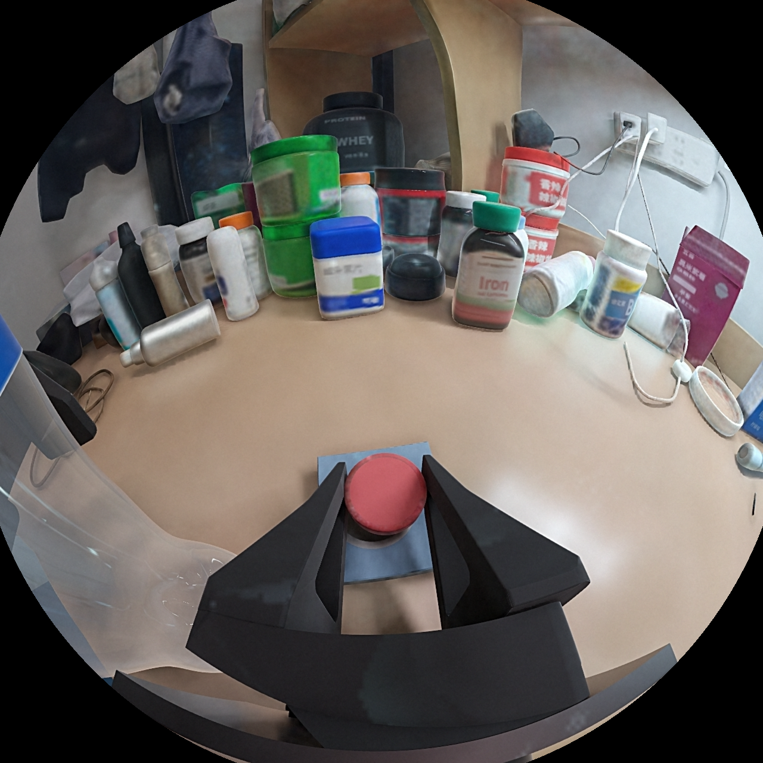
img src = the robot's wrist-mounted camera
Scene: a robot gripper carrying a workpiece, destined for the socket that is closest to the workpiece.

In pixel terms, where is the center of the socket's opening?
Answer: (372, 507)
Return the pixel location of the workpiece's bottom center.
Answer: (385, 498)
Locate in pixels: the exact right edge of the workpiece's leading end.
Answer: (422, 493)
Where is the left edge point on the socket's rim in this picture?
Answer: (336, 510)
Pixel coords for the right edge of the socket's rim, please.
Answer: (408, 502)
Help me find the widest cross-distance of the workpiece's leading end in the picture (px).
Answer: 75 px
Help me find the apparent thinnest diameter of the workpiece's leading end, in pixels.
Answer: 72 px
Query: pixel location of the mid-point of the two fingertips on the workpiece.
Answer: (384, 470)
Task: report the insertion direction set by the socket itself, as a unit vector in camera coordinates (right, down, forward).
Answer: [0.03, 0.72, 0.70]
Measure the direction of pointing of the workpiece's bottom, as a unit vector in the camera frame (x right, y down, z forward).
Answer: [0.01, 0.55, 0.83]
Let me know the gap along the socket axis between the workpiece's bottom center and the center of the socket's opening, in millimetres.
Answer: 12 mm
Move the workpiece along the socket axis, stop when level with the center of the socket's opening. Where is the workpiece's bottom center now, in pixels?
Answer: (385, 508)
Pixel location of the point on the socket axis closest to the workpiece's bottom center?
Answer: (370, 497)
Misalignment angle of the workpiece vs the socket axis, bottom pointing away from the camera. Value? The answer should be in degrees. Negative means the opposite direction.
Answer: 12
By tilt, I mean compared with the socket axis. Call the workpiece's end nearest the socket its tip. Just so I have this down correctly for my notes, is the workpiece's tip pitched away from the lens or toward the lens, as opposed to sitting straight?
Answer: Away
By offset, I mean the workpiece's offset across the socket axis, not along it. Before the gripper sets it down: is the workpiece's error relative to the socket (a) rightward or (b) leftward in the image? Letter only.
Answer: a
